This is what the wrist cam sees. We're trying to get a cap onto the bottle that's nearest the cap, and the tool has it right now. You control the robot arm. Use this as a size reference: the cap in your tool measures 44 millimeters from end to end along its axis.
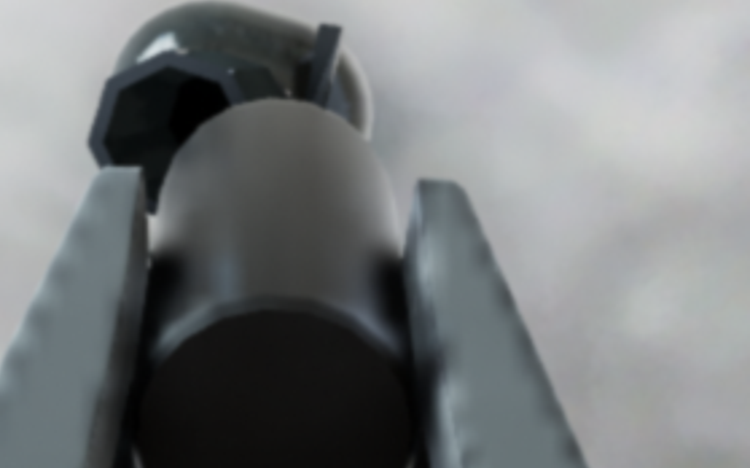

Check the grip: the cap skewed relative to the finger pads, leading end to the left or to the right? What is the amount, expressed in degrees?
0°
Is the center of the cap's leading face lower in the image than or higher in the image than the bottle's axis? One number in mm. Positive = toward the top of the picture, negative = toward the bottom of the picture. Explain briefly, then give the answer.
Leading end at [277, 210], bottle at [173, 137]
Gap along the axis ≈ 5.1 mm
Pushed straight on, it lands at [281, 205]
Its miss has a component of 67.2 px toward the bottom of the picture
Scale that way ≈ 10.92 px/mm
Offset = 67.2 / 10.92 = 6.2 mm
Answer: -6.2
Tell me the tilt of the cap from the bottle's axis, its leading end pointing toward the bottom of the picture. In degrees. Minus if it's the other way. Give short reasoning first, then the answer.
Leading end at [277, 210]
30 mm back along its center line: [275, 346]
If it were straight, that would be at [241, 247]
The difference has a component of 100.2 px toward the bottom of the picture
At about 14.09 px/mm, that's 100.2 / 14.09 = 7.1 mm
Its rear end leans asin(7.1 / 30) = 14° that way, so its leading end points toward the top of the picture
Answer: -14
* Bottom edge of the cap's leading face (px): [277, 318]
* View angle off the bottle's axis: 9°
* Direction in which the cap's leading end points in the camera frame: [-0.03, -0.34, 0.94]
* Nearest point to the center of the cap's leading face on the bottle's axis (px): [165, 140]
